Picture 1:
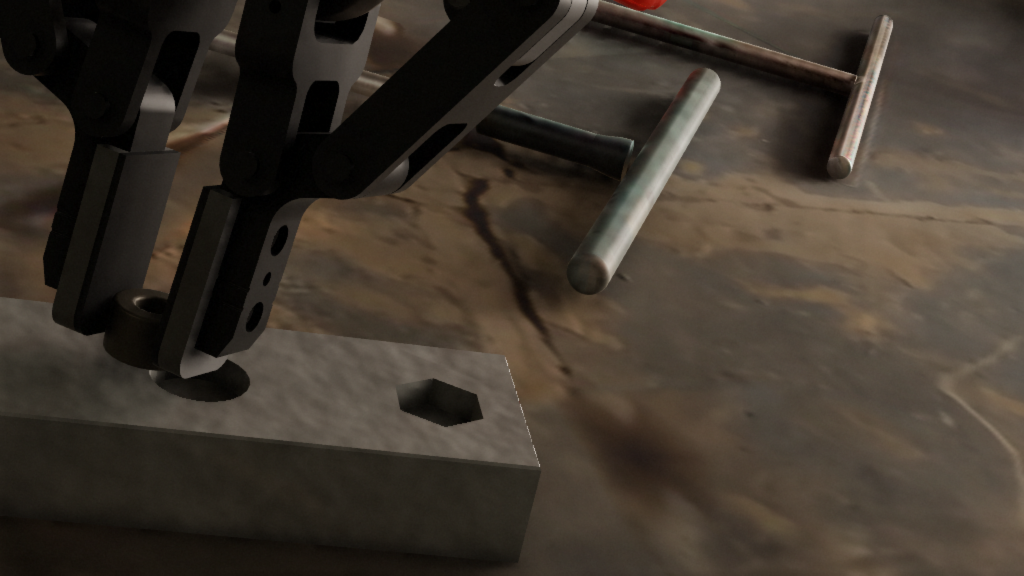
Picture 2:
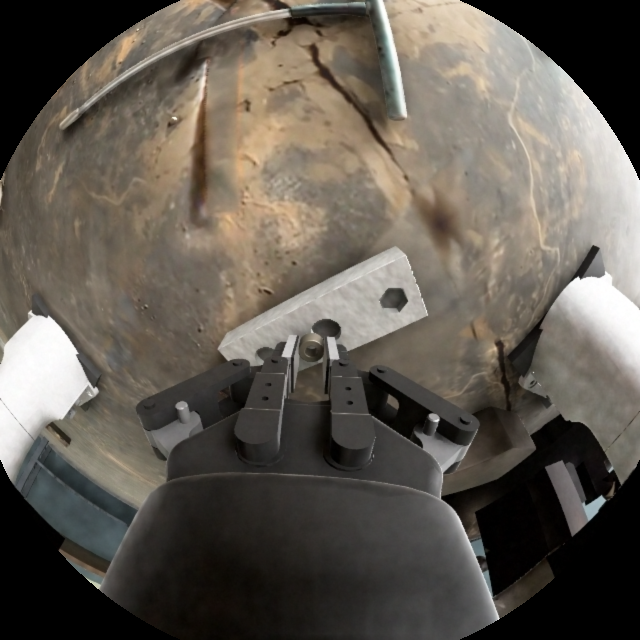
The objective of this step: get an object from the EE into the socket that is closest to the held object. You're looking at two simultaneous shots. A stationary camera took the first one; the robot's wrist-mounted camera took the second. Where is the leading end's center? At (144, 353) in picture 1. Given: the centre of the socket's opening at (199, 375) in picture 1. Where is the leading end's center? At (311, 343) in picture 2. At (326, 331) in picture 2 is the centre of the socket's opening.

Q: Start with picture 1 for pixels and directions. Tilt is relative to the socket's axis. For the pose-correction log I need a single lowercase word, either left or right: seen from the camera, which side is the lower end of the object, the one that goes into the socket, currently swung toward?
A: left

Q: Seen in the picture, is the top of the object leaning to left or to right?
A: right

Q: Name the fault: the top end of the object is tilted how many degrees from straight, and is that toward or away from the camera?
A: 5 degrees away from the camera

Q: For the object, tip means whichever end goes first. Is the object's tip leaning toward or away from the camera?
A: It's leaning toward the camera.

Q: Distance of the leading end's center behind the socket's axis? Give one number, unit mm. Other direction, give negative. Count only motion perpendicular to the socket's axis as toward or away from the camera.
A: -2.1

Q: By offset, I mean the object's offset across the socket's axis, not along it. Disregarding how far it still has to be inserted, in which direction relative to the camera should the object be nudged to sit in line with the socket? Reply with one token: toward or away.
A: away

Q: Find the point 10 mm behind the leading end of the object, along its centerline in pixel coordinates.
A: (154, 307)

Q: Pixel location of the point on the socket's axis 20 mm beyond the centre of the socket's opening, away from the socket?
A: (214, 288)

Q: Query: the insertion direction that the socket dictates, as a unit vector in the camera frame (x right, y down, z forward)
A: [-0.21, 0.89, 0.42]

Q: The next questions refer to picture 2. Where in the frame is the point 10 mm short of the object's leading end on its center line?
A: (311, 351)

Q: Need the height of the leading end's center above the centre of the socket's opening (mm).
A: 4.4

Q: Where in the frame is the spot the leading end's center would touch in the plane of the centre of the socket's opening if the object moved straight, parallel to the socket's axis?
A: (312, 339)

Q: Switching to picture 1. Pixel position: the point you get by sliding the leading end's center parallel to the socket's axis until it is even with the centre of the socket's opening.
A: (141, 372)
